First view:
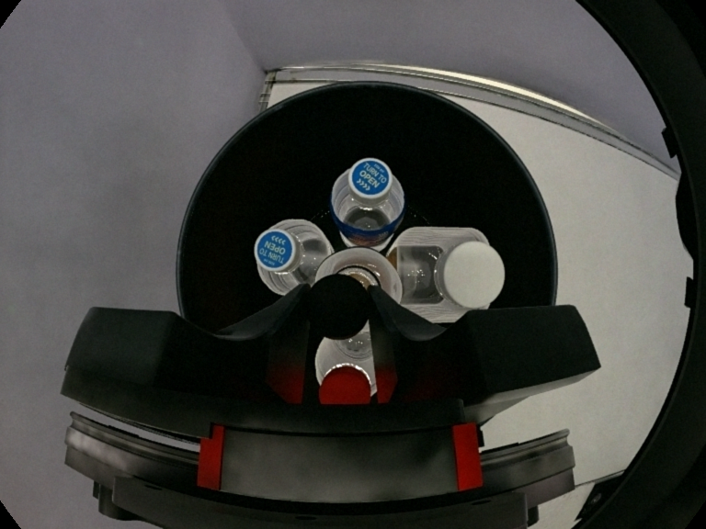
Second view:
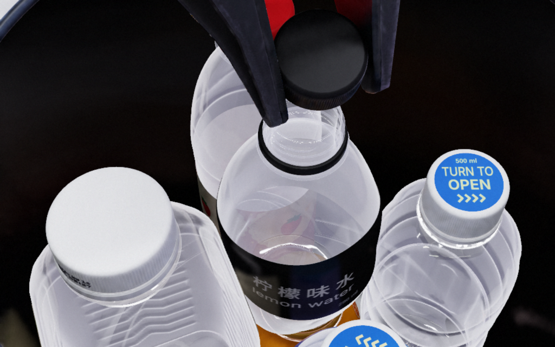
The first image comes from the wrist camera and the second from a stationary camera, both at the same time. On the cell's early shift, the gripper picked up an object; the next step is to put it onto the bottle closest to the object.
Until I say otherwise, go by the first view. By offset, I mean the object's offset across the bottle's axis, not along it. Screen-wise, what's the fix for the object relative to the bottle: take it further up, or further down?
Take it further up on the screen.
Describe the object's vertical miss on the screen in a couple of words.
Too far down
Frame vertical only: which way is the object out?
Toward the bottom
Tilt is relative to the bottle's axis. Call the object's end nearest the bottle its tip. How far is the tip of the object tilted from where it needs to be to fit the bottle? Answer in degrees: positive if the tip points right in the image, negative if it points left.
-4°
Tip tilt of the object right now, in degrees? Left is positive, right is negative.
+4°
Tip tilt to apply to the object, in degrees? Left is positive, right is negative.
-4°
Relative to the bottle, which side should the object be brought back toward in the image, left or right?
Right
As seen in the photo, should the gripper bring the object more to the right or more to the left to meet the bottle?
It should bring it more to the right.
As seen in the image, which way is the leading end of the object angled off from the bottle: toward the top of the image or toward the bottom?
bottom
